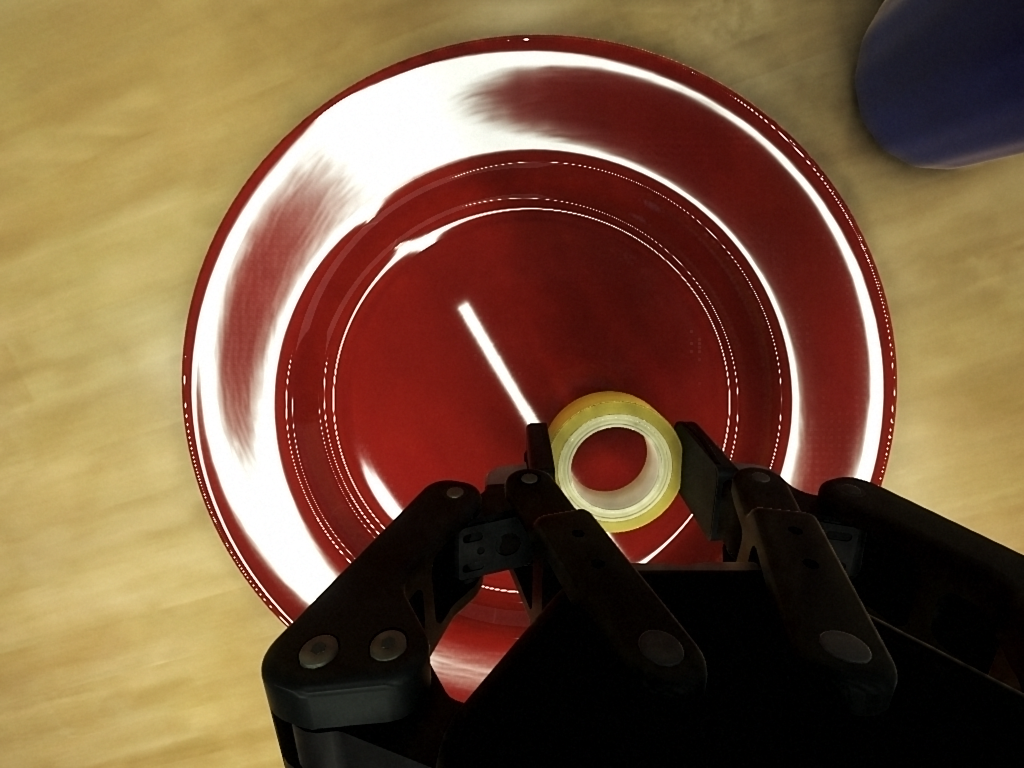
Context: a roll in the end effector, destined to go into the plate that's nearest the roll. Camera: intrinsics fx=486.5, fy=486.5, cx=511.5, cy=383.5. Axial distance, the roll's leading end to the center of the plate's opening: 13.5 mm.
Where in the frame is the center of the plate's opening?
x=526, y=426
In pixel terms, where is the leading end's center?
x=606, y=453
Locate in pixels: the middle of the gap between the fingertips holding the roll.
x=608, y=446
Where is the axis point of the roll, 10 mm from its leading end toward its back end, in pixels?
x=612, y=464
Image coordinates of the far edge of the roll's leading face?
x=616, y=511
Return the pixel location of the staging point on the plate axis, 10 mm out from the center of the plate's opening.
x=526, y=433
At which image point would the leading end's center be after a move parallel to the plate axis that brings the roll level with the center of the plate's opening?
x=601, y=441
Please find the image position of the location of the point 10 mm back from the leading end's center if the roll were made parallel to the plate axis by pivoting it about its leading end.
x=610, y=463
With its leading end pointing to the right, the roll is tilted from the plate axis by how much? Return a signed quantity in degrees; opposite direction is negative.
-3
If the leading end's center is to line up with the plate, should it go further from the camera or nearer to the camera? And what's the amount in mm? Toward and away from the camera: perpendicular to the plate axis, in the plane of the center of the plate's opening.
nearer, 11.1 mm
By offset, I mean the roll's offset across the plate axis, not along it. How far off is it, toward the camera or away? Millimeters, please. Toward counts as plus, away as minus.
-11.1 mm
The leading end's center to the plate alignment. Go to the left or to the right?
left
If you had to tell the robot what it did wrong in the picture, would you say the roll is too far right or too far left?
I'd say it's too far right.
